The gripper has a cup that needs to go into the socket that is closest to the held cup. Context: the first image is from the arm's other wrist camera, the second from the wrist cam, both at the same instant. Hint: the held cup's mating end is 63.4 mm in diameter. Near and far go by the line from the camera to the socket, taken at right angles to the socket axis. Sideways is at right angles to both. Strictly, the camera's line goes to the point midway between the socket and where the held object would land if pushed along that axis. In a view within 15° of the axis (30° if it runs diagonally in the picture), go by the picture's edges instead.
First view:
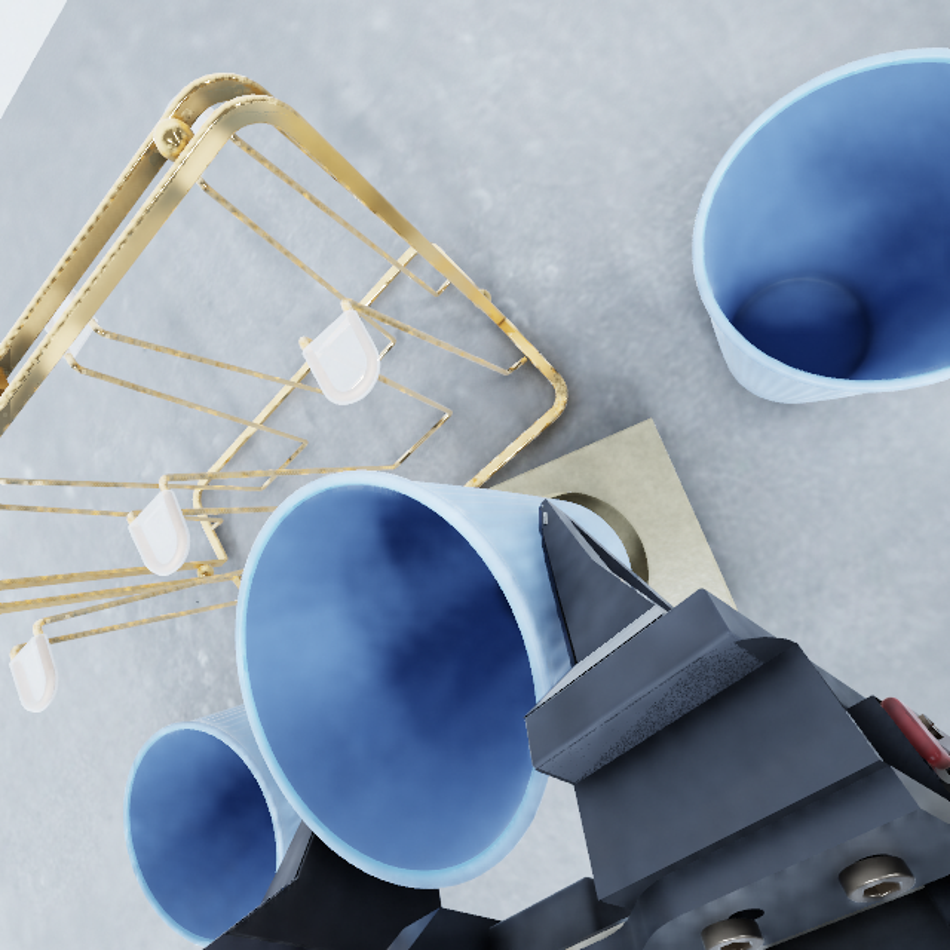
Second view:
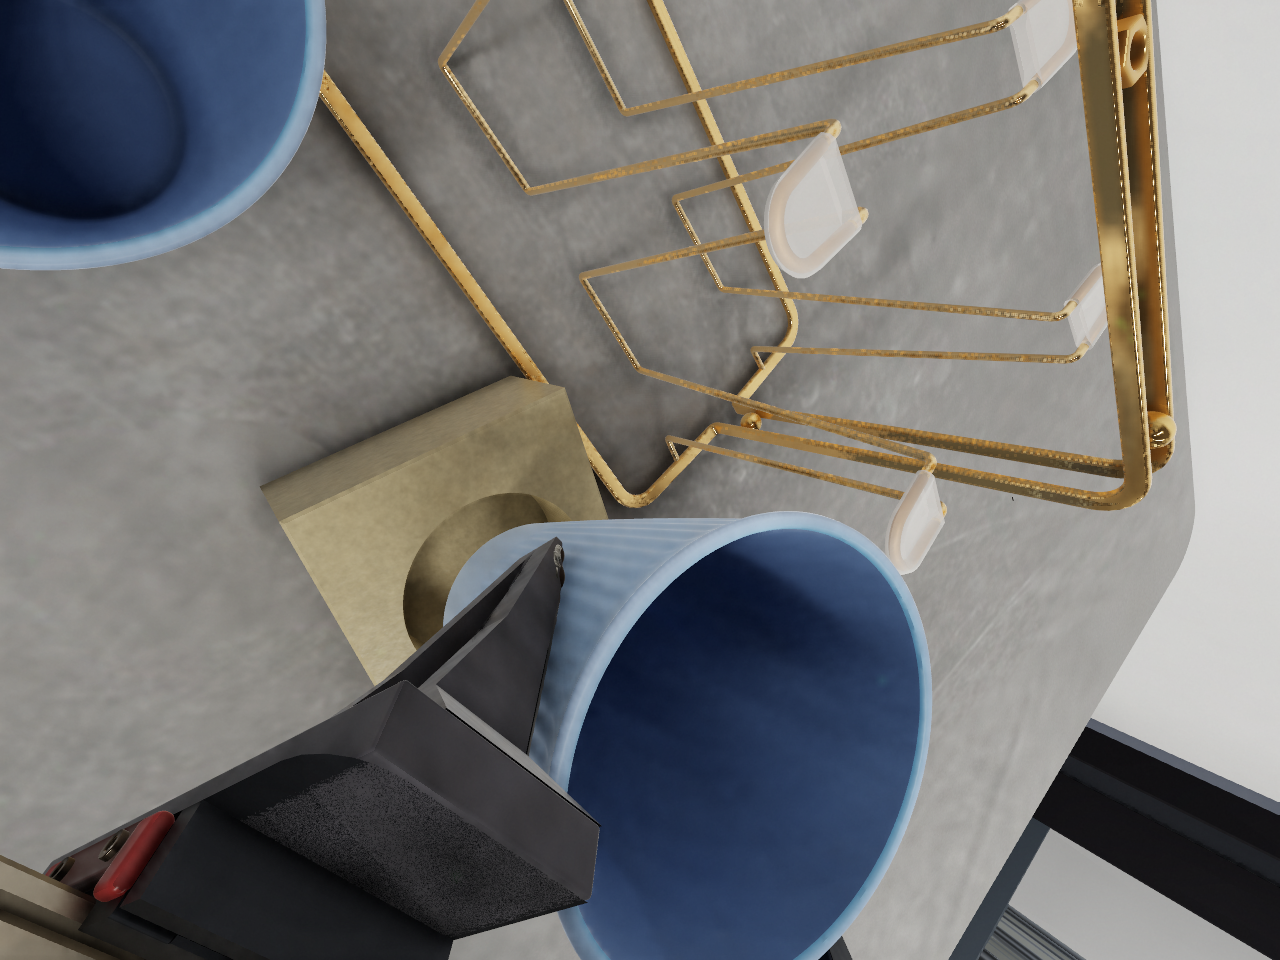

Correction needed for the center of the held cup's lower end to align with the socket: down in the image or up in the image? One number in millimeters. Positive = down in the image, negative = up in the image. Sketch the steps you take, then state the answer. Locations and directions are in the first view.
Leading end at [558, 574], socket at [567, 569]
Gap along the axis ≈ 21.2 mm
Pushed straight in, it lands at [569, 567]
Its miss has a component of 2.7 px up in the image
Scale that way ≈ 2.41 px/mm
Offset = 2.7 / 2.41 = 1.1 mm
Answer: 1.1

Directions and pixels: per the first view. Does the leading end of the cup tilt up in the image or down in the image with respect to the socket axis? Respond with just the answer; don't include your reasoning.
Up

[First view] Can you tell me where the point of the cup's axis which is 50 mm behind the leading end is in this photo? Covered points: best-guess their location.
[494, 606]

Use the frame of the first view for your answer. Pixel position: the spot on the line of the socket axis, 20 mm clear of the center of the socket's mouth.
[556, 576]

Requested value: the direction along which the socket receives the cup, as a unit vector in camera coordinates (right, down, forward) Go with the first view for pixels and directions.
[0.37, 0.03, 0.93]

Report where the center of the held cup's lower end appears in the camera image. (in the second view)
[534, 614]

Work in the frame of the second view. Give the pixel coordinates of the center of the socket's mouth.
[502, 588]

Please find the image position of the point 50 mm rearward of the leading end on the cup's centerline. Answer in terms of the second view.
[614, 662]

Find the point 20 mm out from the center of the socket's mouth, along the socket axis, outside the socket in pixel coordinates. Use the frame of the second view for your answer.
[529, 610]

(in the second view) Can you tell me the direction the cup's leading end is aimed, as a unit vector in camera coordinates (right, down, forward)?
[-0.52, -0.06, 0.85]

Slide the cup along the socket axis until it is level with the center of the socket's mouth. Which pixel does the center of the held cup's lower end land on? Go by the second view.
[506, 590]
